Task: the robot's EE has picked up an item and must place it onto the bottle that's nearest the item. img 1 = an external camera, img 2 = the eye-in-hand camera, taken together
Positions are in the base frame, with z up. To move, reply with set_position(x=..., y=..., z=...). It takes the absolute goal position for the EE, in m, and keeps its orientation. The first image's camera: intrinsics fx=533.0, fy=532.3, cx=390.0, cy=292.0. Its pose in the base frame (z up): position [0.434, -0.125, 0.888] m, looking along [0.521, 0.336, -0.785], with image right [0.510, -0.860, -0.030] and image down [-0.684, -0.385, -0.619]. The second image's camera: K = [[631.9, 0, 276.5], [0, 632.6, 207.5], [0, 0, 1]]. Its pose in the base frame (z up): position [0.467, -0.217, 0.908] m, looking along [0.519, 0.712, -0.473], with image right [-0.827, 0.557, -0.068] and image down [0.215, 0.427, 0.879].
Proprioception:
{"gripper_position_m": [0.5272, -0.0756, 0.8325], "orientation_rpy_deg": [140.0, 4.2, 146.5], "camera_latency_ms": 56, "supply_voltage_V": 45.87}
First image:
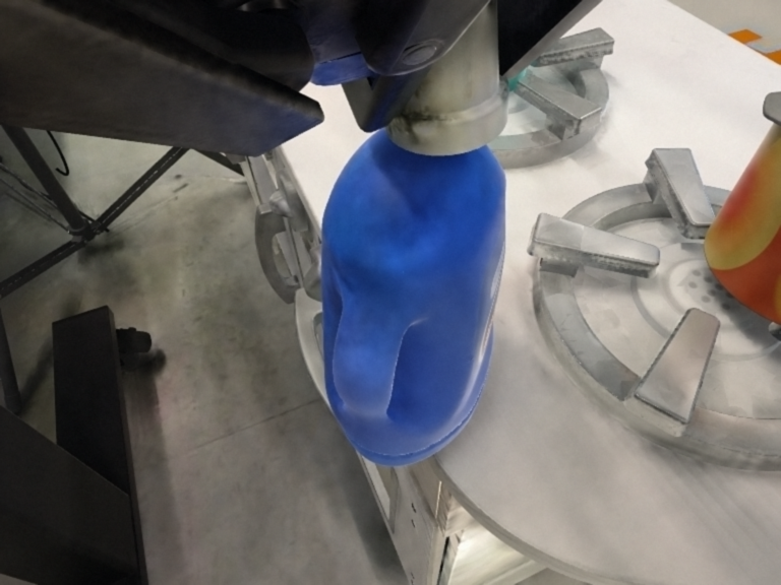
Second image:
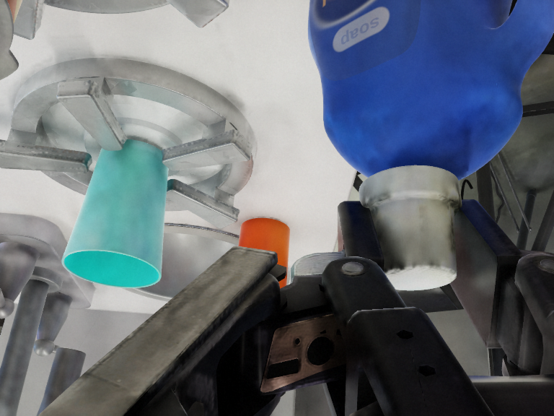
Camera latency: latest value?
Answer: 56 ms

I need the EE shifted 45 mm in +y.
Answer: set_position(x=0.5272, y=-0.0306, z=0.8325)

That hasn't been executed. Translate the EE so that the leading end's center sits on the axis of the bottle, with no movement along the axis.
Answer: set_position(x=0.5233, y=-0.0704, z=0.8325)
